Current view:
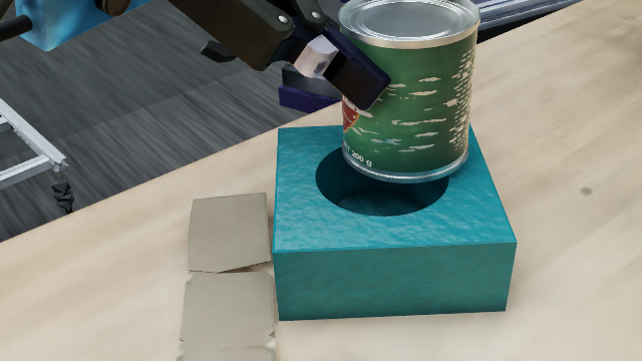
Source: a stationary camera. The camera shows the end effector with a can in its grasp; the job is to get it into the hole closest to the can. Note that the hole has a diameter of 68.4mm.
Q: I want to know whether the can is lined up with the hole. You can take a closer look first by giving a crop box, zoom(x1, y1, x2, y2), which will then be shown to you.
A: zoom(220, 0, 570, 350)
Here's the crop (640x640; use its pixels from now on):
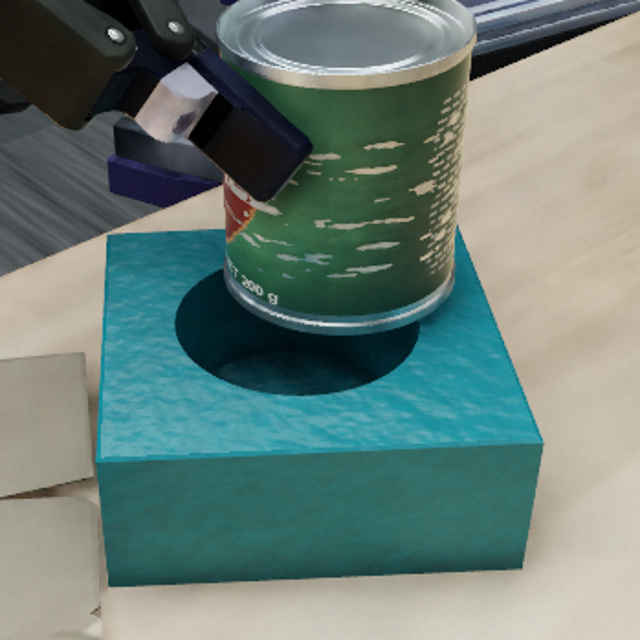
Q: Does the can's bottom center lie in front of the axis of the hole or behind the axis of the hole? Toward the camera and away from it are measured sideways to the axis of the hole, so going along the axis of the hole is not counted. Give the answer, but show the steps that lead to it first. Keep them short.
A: Bottom at [338, 270], hole at [296, 319]
Gap along the axis ≈ 2.1 mm
Pushed straight in, it lands at [337, 276]
Its miss has a component of 44.2 px away from the viewer
Scale that way ≈ 1.95 px/mm
Offset = 44.2 / 1.95 = 22.7 mm
Answer: Behind
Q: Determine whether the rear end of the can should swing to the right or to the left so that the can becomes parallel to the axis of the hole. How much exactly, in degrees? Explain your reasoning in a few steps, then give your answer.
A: Bottom at [338, 270]
50 mm back along its center line: [342, 114]
If it were straight, that would be at [344, 115]
The difference has a component of 2.5 px to the left
At about 3.72 px/mm, that's 2.5 / 3.72 = 0.7 mm
Its rear end leans asin(0.7 / 50) = 1° that way, so its bottom points to the right
Answer: 1 degree right
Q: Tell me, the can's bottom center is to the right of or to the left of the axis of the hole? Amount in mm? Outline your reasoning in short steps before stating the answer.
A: Bottom at [338, 270], hole at [296, 319]
Gap along the axis ≈ 2.1 mm
Pushed straight in, it lands at [337, 276]
Its miss has a component of 40.2 px to the right
Scale that way ≈ 3.49 px/mm
Offset = 40.2 / 3.49 = 11.5 mm
Answer: 11.5 mm right
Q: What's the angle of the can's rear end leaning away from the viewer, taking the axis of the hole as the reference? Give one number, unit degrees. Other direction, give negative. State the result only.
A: 1
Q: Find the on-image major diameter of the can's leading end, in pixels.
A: 231
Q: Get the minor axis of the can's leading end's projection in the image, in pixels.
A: 122
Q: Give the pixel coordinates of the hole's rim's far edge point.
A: [299, 254]
